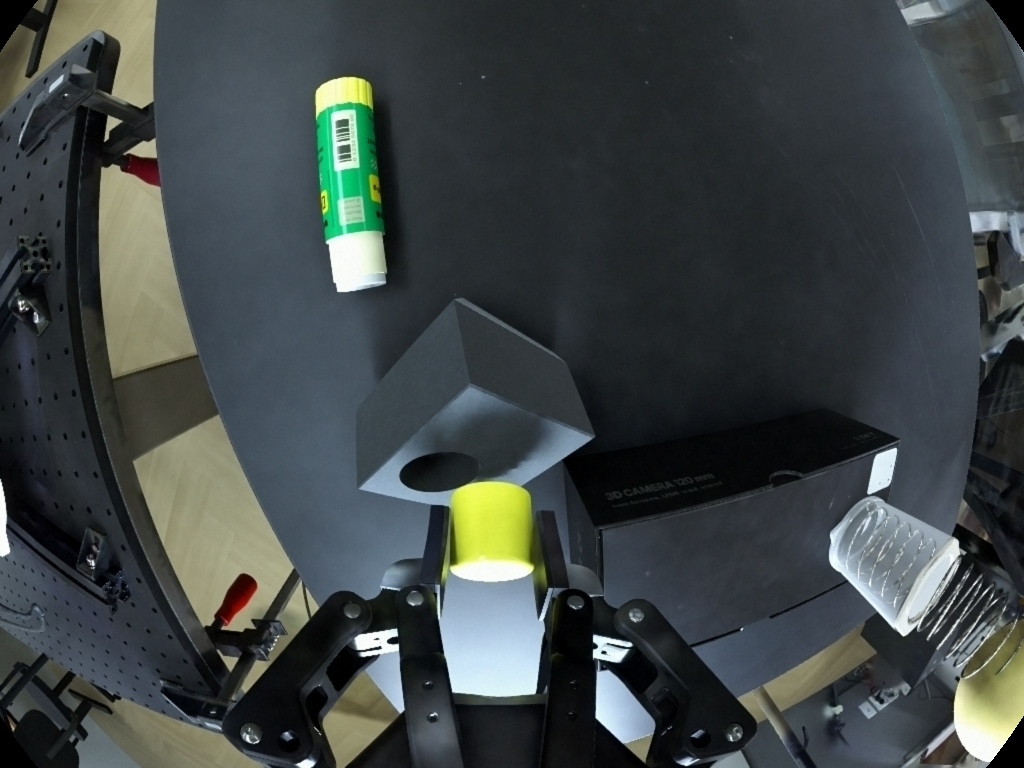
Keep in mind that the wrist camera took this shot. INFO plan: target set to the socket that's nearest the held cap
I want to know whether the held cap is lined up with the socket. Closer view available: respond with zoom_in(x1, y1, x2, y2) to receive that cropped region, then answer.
zoom_in(310, 350, 580, 620)
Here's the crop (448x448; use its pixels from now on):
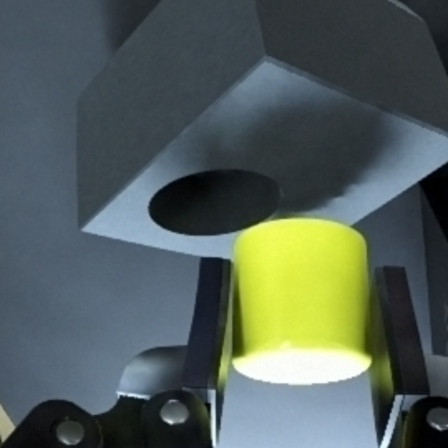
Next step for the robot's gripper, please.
Swing the held cap's back end 10° right, pivoting on its leading end. Move the held cap 17.7 mm left and 5.2 mm to the near side. Then push it straight in.
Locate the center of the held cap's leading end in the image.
[300, 247]
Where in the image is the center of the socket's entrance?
[216, 205]
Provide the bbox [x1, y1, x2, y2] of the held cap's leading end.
[234, 217, 365, 273]
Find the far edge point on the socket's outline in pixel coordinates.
[224, 234]
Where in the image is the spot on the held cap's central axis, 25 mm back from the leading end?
[301, 349]
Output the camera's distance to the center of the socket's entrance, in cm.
16.6 cm
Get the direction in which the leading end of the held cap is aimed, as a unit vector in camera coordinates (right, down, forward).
[-0.03, -0.76, 0.65]
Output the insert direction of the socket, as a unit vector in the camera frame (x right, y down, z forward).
[-0.21, -0.75, 0.62]
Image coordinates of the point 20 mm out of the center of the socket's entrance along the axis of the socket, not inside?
[227, 283]
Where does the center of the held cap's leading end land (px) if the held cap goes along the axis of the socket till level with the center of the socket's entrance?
[290, 203]
